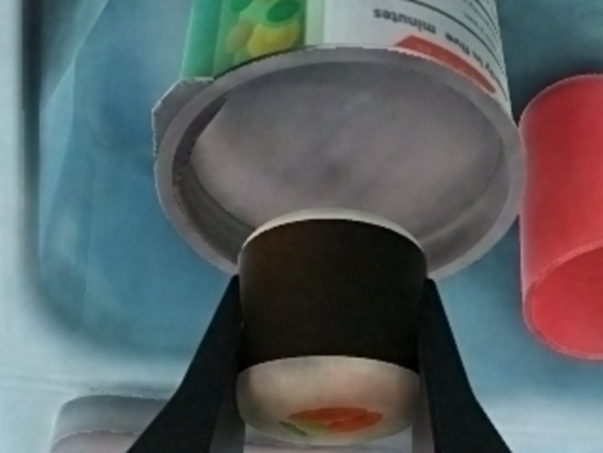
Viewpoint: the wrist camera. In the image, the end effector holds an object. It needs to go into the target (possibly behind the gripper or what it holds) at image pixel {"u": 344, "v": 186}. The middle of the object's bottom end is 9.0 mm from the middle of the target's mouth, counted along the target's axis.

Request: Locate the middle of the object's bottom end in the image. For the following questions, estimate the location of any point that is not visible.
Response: [334, 241]

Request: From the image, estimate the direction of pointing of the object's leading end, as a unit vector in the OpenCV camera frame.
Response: [-0.03, -0.84, 0.54]

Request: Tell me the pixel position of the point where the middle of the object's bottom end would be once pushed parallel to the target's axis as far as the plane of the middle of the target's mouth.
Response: [334, 203]

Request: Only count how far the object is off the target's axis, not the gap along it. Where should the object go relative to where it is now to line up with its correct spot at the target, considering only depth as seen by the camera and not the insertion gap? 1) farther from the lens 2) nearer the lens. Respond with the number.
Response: 2

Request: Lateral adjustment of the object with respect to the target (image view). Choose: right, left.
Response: Right

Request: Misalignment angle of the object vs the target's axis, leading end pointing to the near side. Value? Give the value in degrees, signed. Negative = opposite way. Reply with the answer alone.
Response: 15

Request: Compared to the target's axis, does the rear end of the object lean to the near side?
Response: No

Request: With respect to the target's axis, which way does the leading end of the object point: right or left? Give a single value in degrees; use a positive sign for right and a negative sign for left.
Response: 0

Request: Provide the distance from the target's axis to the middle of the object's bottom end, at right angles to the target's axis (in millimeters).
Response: 5

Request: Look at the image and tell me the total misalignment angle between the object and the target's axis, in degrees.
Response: 15
